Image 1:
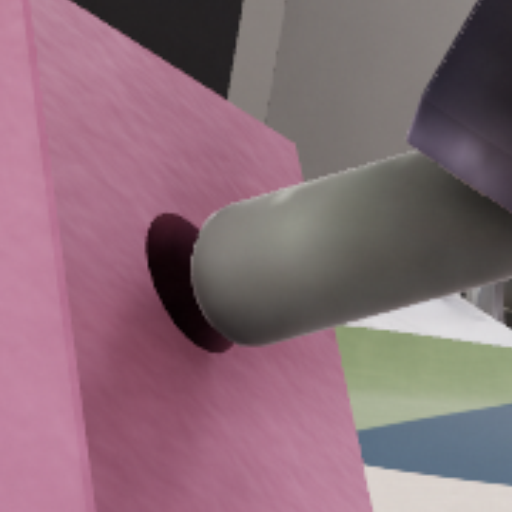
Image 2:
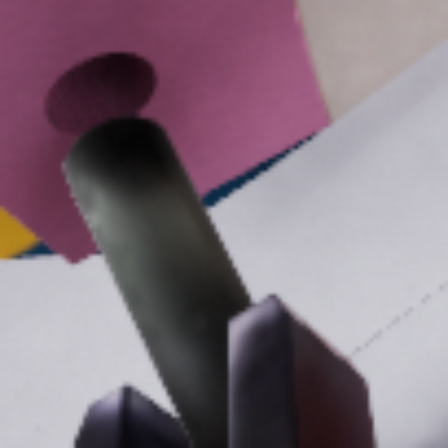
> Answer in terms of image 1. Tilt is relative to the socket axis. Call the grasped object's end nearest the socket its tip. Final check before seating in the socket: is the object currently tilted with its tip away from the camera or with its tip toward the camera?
It is tilted with its tip 7° away from the camera.
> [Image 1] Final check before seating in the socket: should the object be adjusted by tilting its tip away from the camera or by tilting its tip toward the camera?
It should be adjusted by tilting its tip 7° toward the camera.
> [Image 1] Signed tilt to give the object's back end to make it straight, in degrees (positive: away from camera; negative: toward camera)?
+7°
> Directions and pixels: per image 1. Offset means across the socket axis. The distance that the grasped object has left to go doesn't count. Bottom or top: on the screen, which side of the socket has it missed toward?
bottom
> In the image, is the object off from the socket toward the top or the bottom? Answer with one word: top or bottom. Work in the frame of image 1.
bottom
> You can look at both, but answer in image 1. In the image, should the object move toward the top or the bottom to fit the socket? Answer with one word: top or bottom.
top
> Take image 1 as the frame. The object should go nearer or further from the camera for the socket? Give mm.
Further, 3.2 mm.
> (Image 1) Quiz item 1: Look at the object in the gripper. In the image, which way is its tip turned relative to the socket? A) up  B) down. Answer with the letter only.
A
